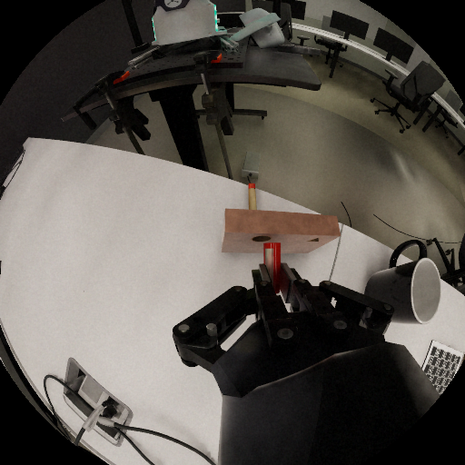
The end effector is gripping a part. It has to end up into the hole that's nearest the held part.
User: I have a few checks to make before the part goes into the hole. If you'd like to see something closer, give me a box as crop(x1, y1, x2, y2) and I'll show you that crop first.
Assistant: crop(230, 210, 330, 310)
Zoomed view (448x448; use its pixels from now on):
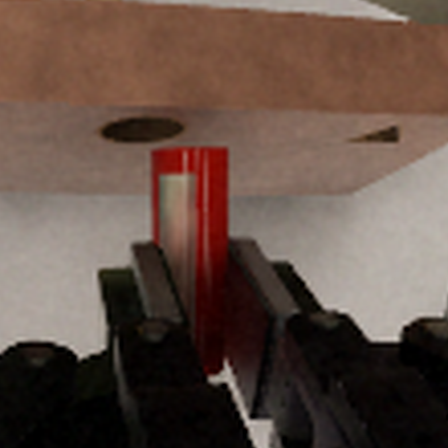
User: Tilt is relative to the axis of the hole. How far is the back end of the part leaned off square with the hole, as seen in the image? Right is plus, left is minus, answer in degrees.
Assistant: -2°
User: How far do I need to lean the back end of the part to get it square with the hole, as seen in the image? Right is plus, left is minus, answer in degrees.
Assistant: 2°
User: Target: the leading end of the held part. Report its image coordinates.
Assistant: (189, 148)
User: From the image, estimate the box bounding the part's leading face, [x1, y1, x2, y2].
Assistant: [149, 147, 228, 149]
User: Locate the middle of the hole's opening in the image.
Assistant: (142, 130)
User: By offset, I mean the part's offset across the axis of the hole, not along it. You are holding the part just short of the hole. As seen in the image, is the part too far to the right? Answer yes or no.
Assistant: Yes
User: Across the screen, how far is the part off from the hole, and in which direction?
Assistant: 9.7 mm to the right
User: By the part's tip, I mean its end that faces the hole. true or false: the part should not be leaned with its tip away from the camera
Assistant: false
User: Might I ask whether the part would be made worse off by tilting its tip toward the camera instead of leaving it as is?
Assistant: Yes
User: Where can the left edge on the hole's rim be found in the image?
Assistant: (100, 133)
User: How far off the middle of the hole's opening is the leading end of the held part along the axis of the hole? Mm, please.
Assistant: 7.1 mm
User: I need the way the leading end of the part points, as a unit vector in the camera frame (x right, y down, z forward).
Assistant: [-0.01, -1.00, 0.08]
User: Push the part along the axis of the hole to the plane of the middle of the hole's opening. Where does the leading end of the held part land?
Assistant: (186, 115)
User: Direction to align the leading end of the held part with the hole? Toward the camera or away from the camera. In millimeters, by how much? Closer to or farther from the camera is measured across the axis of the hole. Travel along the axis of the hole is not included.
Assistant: Unclear from this view: somewhere between 3.0 mm away and 16.0 mm away. I'd look again from closer, or from another side.
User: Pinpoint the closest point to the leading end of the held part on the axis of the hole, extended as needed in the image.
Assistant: (143, 162)
